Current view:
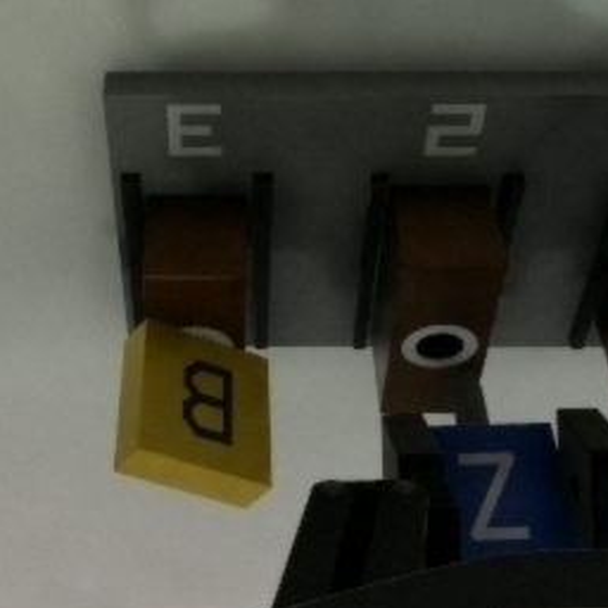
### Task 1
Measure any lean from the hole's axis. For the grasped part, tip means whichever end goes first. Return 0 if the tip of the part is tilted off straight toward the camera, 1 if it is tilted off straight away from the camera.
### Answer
0

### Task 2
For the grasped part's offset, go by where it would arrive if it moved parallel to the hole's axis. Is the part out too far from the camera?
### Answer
Yes

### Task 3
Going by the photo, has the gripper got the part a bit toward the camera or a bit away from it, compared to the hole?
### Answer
A bit away from the camera, 9.1 mm.

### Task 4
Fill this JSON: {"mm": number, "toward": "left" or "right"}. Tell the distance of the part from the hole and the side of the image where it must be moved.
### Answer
{"mm": 3.3, "toward": "left"}

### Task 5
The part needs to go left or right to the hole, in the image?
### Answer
Left

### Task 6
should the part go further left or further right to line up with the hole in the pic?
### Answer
further left
